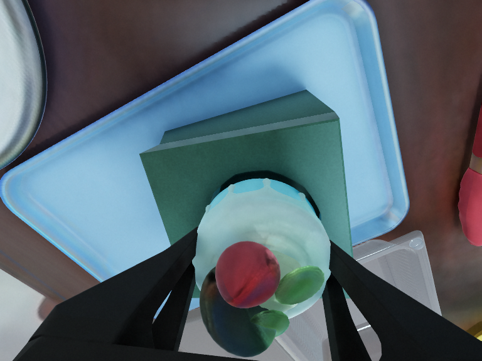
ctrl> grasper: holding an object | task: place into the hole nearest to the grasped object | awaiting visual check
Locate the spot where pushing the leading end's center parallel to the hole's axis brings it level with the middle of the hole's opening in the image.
(262, 224)
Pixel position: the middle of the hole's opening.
(262, 224)
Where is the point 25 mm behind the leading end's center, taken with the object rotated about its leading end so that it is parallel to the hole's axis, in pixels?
(251, 259)
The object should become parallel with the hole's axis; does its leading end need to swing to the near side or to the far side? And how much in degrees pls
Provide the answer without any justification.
4 degrees to the near side
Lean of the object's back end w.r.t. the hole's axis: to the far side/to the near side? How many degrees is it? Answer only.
4 degrees to the near side
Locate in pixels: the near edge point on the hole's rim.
(278, 172)
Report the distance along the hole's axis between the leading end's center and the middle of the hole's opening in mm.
9 mm
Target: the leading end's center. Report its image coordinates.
(259, 232)
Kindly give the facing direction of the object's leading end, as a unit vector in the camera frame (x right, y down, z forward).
[0.06, -0.33, 0.94]
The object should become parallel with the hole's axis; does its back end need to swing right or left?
Left
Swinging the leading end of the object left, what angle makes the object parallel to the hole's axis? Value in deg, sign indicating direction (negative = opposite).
-9
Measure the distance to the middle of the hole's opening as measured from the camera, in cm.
16.5 cm
